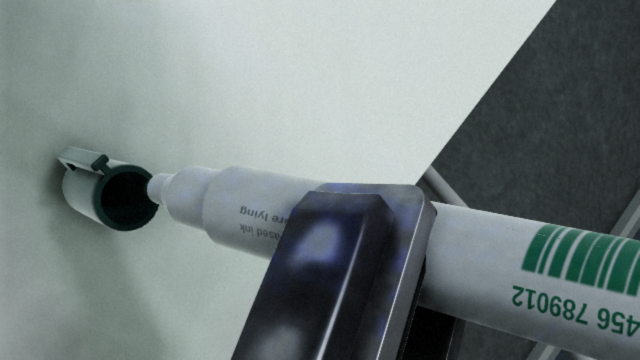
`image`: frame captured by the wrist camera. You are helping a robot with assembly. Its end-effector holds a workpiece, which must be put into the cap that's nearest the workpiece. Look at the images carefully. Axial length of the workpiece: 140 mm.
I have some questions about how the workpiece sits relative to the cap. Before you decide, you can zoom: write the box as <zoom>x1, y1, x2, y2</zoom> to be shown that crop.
<zoom>30, 50, 220, 240</zoom>
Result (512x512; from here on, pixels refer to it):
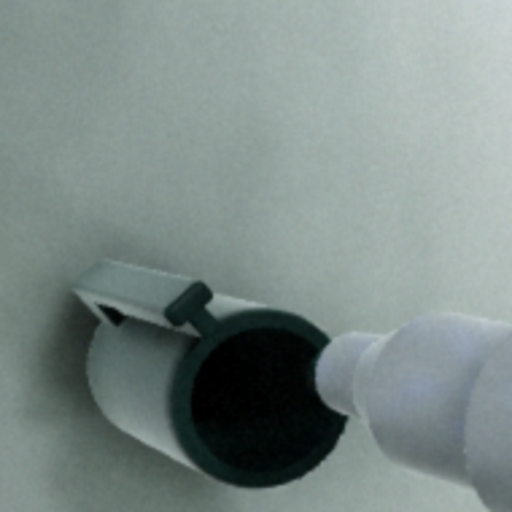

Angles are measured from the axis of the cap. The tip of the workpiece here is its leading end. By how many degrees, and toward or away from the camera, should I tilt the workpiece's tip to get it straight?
16.3 degrees, away from the camera.

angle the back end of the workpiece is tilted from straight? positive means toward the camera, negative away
-16.3°
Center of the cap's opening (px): (264, 399)
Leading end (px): (320, 365)
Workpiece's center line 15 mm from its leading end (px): (428, 391)
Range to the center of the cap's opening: 17.2 cm
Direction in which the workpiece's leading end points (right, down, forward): [-0.76, -0.14, 0.63]
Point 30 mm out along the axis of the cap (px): (382, 441)

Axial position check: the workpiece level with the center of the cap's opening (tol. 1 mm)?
No
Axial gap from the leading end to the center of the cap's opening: 13.2 mm
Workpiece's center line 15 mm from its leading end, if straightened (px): (383, 383)
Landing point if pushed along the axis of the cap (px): (273, 351)
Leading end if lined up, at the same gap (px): (311, 416)
